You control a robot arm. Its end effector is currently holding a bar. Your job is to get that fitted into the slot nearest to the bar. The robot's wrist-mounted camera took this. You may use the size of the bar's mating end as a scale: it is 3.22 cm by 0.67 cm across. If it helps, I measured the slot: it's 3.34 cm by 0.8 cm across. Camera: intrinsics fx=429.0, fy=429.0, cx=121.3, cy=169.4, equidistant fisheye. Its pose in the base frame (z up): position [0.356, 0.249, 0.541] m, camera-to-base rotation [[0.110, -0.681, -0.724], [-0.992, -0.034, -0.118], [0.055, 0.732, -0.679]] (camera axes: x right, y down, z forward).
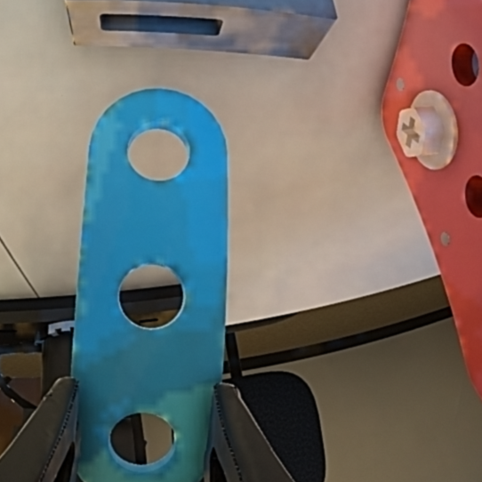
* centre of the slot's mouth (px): [161, 24]
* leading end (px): [160, 92]
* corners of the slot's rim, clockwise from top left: [99, 13], [223, 19], [218, 36], [100, 30]
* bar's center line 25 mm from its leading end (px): [157, 183]
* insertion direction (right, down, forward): [0.05, -0.96, 0.29]
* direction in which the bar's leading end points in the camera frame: [0.06, -0.95, 0.30]
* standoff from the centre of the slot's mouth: 18.8 mm
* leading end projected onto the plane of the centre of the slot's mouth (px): [160, 34]
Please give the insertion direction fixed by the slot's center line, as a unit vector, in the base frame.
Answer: [0.45, -0.05, -0.89]
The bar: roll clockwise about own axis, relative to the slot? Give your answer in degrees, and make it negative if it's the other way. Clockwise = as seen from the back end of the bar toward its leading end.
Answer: -1
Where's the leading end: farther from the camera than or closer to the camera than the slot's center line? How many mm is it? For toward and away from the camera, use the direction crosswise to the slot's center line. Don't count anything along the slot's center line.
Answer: 5.0 mm farther
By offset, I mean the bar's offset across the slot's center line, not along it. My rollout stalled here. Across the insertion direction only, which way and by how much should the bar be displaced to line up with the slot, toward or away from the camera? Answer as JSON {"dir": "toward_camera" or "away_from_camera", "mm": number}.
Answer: {"dir": "toward_camera", "mm": 5.0}
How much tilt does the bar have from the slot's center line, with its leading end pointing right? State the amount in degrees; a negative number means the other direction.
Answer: 1
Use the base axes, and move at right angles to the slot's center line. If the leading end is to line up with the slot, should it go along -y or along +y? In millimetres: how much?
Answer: 0.9 mm +y
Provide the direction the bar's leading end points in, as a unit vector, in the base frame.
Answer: [0.44, -0.06, -0.90]
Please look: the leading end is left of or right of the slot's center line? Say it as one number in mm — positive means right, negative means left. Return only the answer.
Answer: -0.1
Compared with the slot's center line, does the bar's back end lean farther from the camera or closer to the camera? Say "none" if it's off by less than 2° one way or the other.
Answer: none
